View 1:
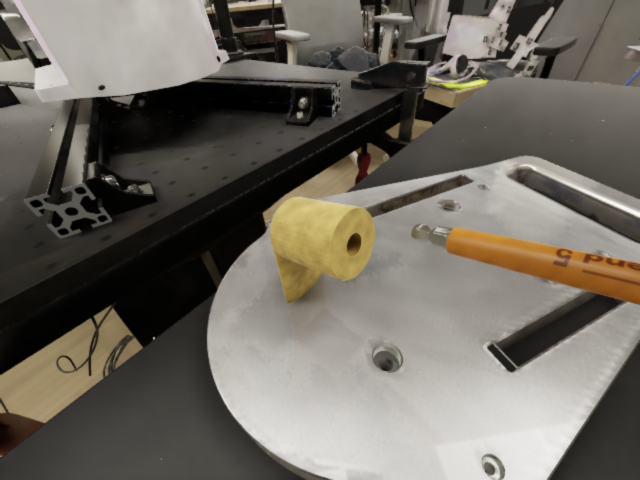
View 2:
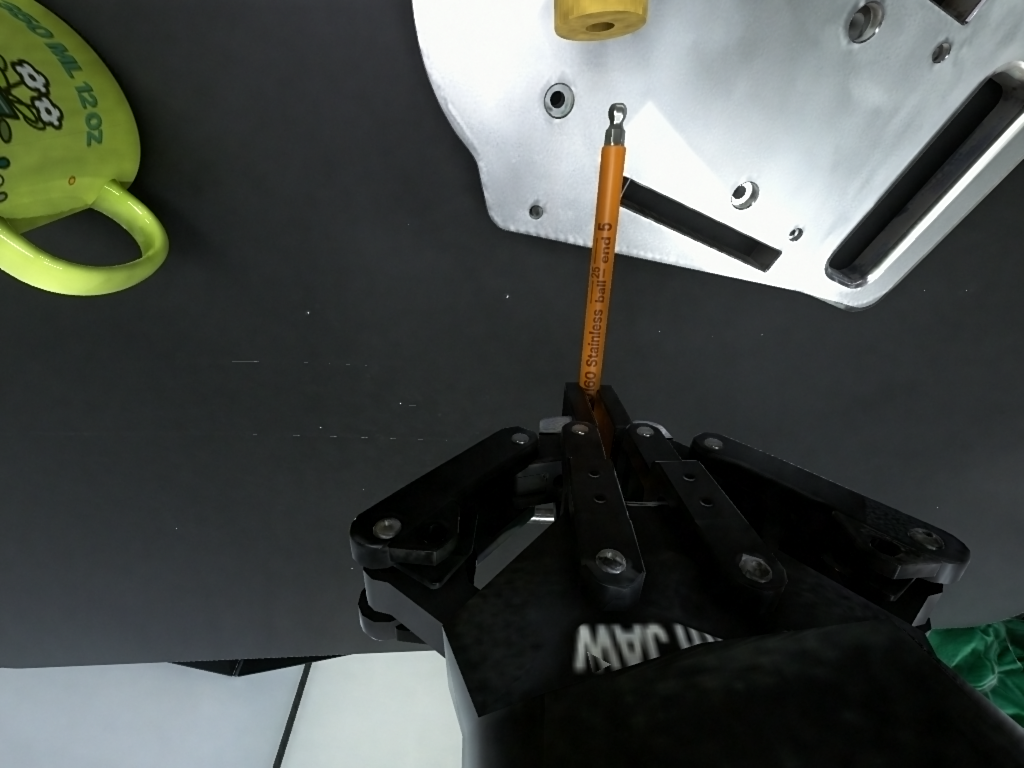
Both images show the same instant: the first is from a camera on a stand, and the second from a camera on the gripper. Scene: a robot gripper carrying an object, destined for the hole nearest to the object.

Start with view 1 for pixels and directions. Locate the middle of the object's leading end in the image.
x=414, y=231
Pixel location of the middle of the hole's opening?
x=354, y=244
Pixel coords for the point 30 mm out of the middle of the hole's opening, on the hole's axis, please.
x=435, y=267
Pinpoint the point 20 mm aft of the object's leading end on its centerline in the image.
x=483, y=247
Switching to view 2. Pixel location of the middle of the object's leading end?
x=618, y=103
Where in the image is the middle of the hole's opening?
x=600, y=27
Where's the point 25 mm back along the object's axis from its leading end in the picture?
x=609, y=192
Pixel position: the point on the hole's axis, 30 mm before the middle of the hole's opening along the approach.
x=597, y=138
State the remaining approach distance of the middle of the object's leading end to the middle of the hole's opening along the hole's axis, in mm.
21.5 mm
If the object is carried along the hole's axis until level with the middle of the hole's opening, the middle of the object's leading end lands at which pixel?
x=621, y=17
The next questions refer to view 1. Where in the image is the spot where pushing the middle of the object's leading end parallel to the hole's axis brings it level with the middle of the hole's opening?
x=358, y=220
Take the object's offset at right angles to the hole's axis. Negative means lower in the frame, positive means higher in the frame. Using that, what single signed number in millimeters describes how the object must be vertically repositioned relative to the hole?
-9.0 mm
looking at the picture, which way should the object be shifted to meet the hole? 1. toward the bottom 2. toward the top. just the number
1
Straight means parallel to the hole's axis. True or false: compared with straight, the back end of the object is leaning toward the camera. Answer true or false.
true
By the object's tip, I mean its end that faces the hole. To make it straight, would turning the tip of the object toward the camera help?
Yes
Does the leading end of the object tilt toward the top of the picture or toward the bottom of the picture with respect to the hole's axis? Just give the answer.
Up
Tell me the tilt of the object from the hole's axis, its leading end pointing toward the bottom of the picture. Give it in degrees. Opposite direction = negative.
-2
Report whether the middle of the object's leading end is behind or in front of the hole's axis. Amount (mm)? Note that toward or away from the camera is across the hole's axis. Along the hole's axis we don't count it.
In front, 1.5 mm
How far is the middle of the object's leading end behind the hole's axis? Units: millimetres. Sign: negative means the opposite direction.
-1.5
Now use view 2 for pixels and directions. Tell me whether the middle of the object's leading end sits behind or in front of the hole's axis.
In front
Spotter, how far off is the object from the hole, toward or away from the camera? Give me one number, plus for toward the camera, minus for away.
+6.7 mm
